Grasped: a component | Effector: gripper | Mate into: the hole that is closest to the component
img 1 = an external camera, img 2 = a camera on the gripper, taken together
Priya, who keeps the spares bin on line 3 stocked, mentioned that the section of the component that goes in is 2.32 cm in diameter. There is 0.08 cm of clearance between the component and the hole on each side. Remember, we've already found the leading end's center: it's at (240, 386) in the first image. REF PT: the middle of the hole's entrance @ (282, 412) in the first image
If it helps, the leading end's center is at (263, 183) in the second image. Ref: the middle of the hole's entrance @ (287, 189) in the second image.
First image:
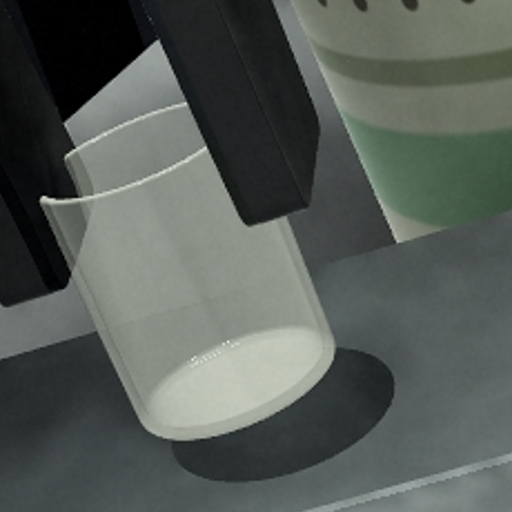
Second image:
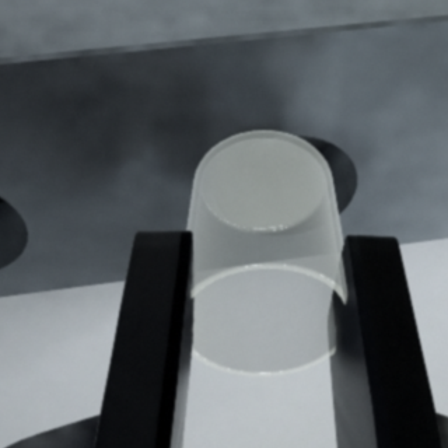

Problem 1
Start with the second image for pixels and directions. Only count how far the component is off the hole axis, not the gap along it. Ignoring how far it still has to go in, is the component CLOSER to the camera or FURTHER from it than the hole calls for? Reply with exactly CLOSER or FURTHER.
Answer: CLOSER
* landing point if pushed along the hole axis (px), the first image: (245, 401)
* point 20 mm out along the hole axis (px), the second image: (302, 284)
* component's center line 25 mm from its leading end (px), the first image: (152, 182)
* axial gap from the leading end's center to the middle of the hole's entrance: 0.20 cm
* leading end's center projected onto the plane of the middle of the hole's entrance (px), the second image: (262, 174)
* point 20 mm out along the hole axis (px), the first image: (225, 251)
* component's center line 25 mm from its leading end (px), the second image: (266, 302)
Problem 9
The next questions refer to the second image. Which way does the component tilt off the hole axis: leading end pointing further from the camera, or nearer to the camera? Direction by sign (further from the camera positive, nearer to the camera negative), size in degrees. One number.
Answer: 6
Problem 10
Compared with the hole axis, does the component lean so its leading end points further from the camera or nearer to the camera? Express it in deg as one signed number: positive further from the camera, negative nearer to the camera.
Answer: 6
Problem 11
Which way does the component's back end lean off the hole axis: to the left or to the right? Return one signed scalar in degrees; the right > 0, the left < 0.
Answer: -4
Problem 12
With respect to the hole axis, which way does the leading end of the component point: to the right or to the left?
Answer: right
